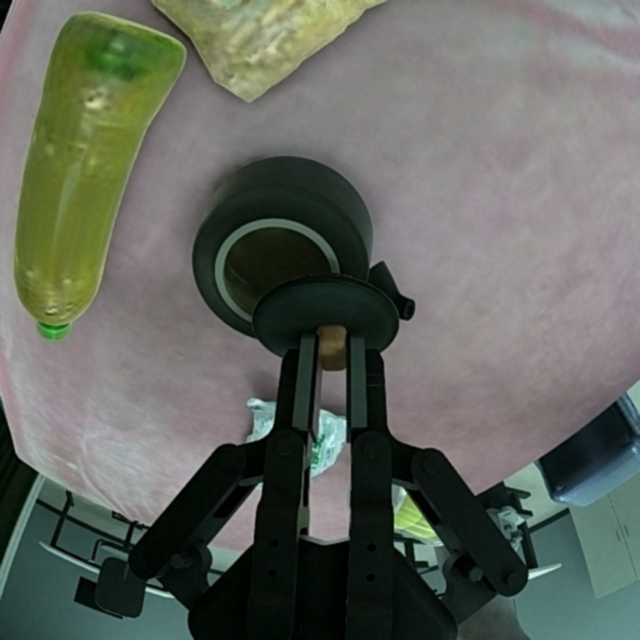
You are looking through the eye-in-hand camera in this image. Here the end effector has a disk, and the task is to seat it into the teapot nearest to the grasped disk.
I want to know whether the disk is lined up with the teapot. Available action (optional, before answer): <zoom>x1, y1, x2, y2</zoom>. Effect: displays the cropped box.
<zoom>170, 50, 530, 410</zoom>
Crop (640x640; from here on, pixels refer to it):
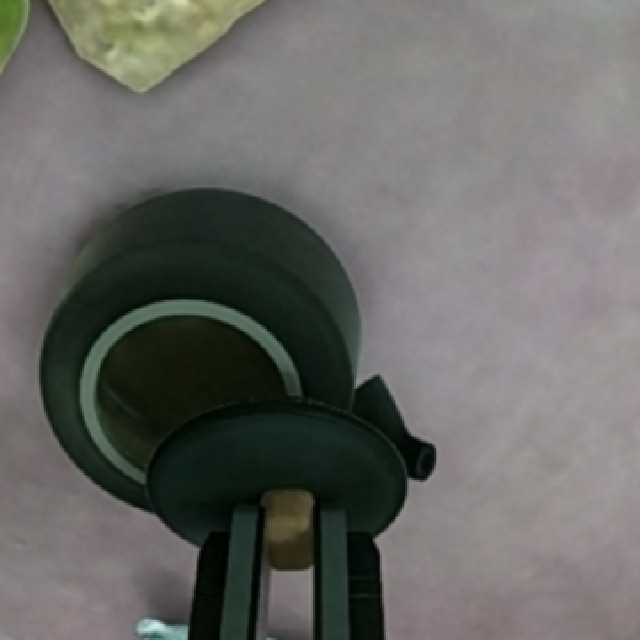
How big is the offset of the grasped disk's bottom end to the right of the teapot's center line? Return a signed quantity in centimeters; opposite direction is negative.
+2.3
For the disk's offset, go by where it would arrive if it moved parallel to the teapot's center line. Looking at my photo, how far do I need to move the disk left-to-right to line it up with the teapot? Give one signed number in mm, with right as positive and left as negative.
-23 mm
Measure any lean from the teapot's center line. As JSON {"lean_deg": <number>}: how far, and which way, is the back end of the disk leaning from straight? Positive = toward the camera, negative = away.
{"lean_deg": -16}
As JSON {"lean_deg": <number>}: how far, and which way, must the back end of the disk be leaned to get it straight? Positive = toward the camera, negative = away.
{"lean_deg": 16}
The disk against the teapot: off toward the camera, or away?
away
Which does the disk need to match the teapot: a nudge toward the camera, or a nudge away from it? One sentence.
It needs a nudge toward the camera.
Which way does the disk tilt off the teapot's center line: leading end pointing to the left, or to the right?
left
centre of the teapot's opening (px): (188, 407)
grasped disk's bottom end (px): (276, 455)
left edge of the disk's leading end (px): (190, 447)
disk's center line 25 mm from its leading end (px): (275, 545)
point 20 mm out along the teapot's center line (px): (177, 451)
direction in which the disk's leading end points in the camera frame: [0.02, -0.80, 0.61]
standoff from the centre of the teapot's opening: 1.3 cm
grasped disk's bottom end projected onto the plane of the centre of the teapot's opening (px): (277, 428)
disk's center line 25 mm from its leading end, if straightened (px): (276, 523)
